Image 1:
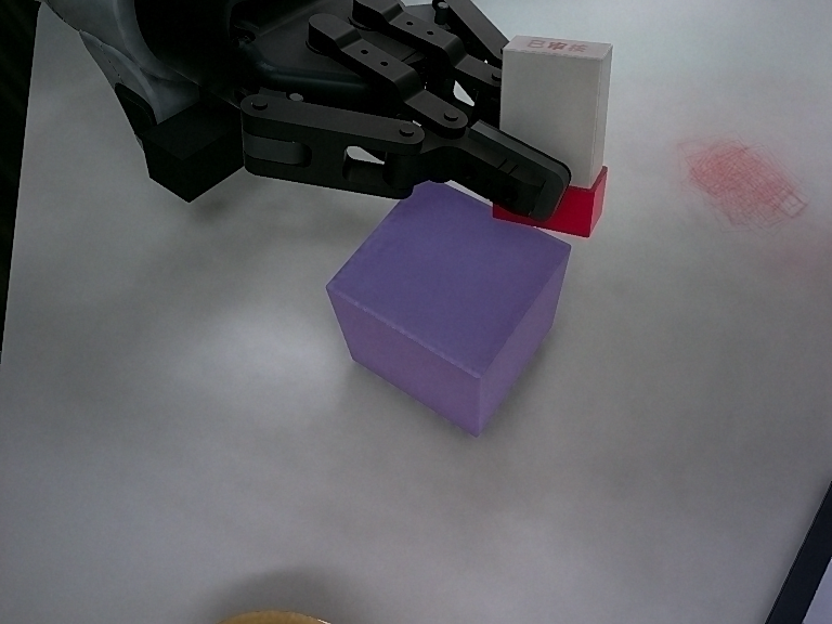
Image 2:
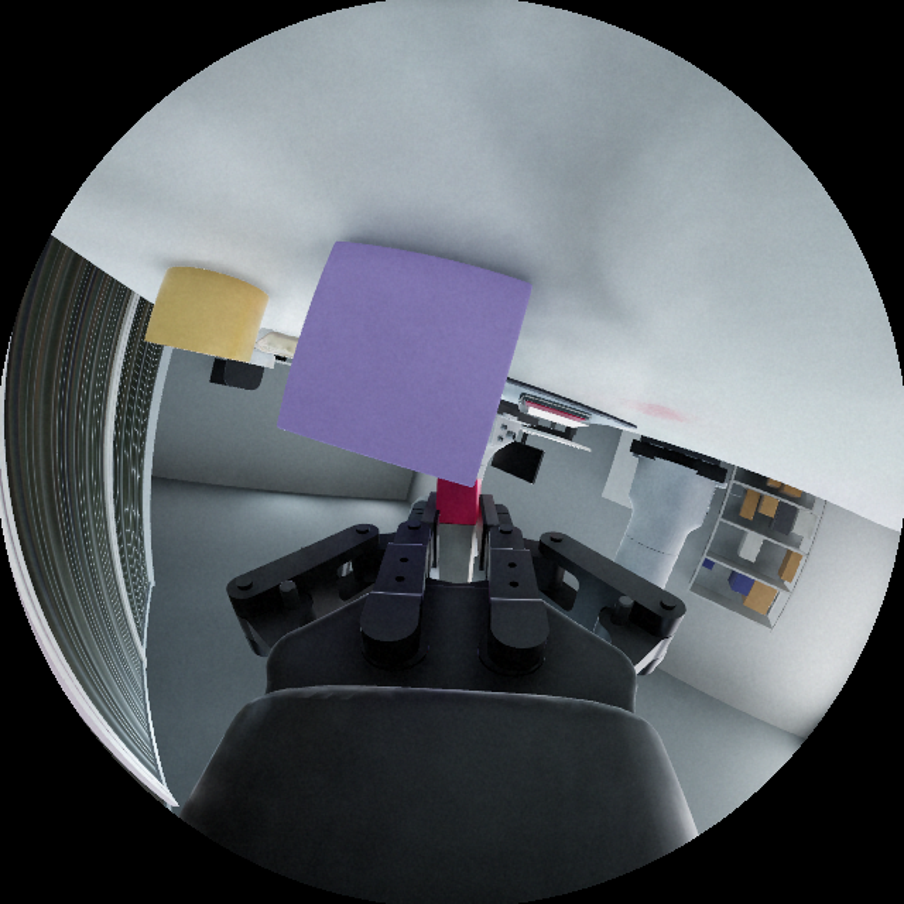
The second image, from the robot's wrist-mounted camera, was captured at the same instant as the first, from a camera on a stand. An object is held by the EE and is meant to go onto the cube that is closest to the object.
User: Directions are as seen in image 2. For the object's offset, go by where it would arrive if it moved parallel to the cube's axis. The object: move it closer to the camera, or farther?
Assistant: Closer

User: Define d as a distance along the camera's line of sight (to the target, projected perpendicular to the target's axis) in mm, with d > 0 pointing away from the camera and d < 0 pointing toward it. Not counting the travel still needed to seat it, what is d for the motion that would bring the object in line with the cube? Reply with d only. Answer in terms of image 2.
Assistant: -21

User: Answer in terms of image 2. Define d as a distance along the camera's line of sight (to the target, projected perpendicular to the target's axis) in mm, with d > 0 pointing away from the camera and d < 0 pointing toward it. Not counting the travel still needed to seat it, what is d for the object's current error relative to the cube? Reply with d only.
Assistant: 21

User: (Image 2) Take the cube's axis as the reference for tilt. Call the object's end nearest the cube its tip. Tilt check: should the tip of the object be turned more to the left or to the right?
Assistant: right

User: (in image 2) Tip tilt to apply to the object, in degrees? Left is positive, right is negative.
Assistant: -14°

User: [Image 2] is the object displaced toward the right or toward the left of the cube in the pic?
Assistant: toward the right

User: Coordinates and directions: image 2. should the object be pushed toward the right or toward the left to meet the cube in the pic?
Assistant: toward the left

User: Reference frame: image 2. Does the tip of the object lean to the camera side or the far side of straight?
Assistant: It leans to the far side, by 12°.

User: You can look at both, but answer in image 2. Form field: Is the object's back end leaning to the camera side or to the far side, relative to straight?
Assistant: The back end leans 12° to the camera side.

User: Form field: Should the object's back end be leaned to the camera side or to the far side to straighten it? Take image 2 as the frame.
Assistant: The back end should be leaned 12° to the far side.
